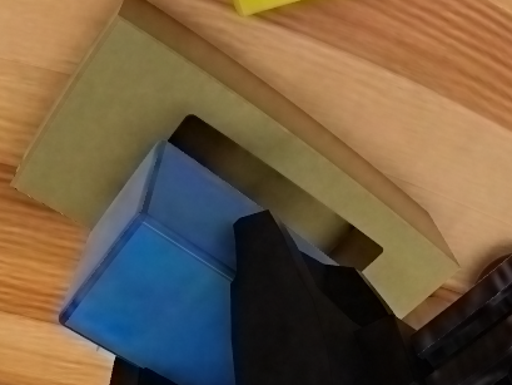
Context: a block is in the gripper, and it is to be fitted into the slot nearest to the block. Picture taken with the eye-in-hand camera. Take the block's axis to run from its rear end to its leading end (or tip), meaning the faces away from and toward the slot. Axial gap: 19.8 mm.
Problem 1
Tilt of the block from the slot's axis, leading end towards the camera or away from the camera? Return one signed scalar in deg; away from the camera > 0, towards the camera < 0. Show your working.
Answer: Leading end at [240, 264]
10 mm back along its center line: [239, 294]
If it were straight, that would be at [244, 295]
The difference has a component of 1.7 px towards the camera
At about 3.77 px/mm, that's 1.7 / 3.77 = 0.5 mm
Its rear end leans asin(0.5 / 10) = 3° that way, so its leading end points away from the camera
Answer: +3
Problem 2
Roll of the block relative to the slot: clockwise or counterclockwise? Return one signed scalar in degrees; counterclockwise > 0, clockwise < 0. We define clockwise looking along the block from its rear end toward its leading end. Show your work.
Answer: Across its leading end, its midline runs from [121, 186] to [339, 331]
Matched to the slot, that would run from [121, 187] to [340, 330]
So it's rolled about 0°
Answer: 0
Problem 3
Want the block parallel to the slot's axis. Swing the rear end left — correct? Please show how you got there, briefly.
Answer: Leading end at [240, 264]
10 mm back along its center line: [239, 294]
If it were straight, that would be at [244, 295]
The difference has a component of 4.6 px left
At about 5.01 px/mm, that's 4.6 / 5.01 = 0.9 mm
Its rear end leans asin(0.9 / 10) = 5° that way, so its leading end points right
Answer: no
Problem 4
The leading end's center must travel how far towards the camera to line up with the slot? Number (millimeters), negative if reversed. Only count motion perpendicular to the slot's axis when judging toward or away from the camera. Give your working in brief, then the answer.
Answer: Leading end at [240, 264], slot at [257, 230]
Gap along the axis ≈ 19.8 mm
Pushed straight in, it lands at [233, 214]
Its miss has a component of 20.1 px towards the camera
Scale that way ≈ 3.39 px/mm
Offset = 20.1 / 3.39 = 5.9 mm
Answer: -5.9
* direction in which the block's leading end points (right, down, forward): [0.06, -0.63, 0.77]
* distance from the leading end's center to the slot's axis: 7.8 mm
